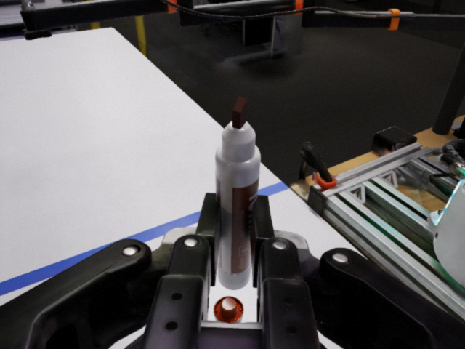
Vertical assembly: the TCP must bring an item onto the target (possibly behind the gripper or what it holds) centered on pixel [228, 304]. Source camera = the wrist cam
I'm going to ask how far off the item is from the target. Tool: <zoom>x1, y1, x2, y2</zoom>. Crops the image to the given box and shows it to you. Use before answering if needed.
<zoom>160, 190, 300, 330</zoom>
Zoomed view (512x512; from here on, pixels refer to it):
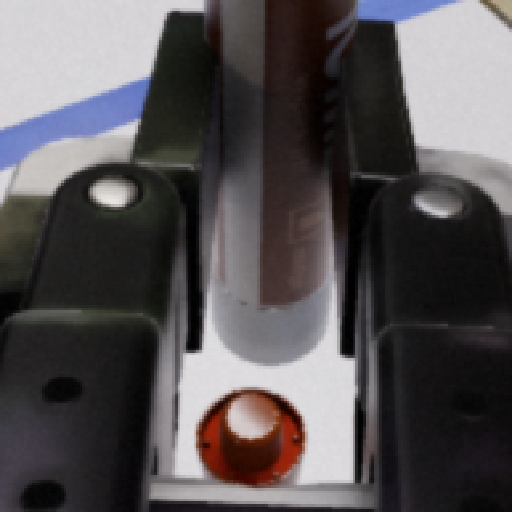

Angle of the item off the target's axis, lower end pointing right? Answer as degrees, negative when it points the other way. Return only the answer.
-1

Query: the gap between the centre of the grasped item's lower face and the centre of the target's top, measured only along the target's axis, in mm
30.7

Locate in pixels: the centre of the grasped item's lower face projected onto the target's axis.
(250, 300)

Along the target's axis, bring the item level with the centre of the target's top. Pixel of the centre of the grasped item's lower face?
(269, 428)

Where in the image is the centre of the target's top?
(251, 417)

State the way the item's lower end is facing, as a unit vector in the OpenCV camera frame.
[-0.01, 0.70, 0.71]

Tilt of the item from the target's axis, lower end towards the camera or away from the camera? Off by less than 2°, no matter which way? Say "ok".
Away

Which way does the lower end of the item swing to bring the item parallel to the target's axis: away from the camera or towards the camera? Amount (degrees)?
9° towards

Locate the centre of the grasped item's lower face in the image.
(270, 311)

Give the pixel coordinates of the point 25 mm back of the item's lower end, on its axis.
(273, 220)

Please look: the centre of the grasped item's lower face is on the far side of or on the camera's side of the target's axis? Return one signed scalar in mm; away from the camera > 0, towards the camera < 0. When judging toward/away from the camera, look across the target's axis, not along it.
-2.1

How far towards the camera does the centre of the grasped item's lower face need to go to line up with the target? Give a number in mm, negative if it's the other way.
-2.1

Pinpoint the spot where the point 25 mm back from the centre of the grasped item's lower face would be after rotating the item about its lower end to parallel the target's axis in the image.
(271, 199)
